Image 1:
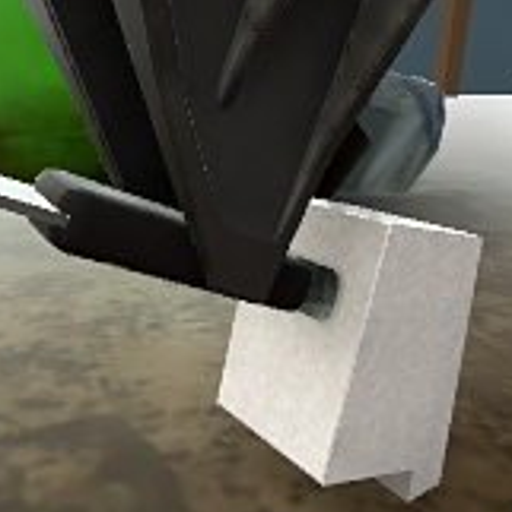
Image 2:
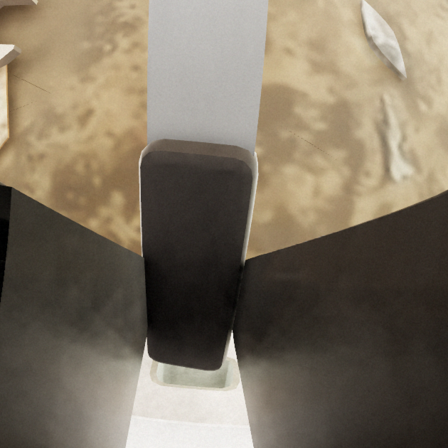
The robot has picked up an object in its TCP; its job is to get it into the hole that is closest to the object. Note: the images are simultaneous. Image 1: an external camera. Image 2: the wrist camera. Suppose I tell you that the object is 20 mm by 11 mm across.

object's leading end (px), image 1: [287, 279]
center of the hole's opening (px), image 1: [304, 286]
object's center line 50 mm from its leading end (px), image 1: [75, 214]
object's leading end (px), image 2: [187, 355]
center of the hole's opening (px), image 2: [195, 370]
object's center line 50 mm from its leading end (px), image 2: [198, 173]
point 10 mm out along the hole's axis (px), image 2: [197, 344]
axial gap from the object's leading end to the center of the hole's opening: 7.6 mm
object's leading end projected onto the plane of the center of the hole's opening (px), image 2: [185, 374]
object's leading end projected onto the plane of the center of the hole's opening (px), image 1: [313, 281]
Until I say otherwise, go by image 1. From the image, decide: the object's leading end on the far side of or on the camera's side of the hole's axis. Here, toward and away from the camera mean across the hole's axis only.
camera's side
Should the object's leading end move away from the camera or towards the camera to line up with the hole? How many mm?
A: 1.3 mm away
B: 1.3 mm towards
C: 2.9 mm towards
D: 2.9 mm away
D
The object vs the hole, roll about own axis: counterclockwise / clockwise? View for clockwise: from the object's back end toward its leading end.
clockwise
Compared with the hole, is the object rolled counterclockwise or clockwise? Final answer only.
clockwise
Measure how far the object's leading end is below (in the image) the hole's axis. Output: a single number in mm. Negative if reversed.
-1.3
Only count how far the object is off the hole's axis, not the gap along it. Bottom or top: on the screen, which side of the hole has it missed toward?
top
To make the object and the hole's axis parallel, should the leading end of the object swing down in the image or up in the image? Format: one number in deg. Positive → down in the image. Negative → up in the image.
-9.7
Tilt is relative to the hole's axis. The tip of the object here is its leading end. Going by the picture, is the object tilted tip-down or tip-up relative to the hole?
tip-down
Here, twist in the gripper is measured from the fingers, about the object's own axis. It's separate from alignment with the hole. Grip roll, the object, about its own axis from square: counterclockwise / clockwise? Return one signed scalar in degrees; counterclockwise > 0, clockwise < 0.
-10.2
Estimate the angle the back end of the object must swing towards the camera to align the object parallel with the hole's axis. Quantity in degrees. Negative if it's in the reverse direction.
-2.1
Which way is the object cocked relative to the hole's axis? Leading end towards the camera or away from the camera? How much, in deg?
away, 2.1 degrees
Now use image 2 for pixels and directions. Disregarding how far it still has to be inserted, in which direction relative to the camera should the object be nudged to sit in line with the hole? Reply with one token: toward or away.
away
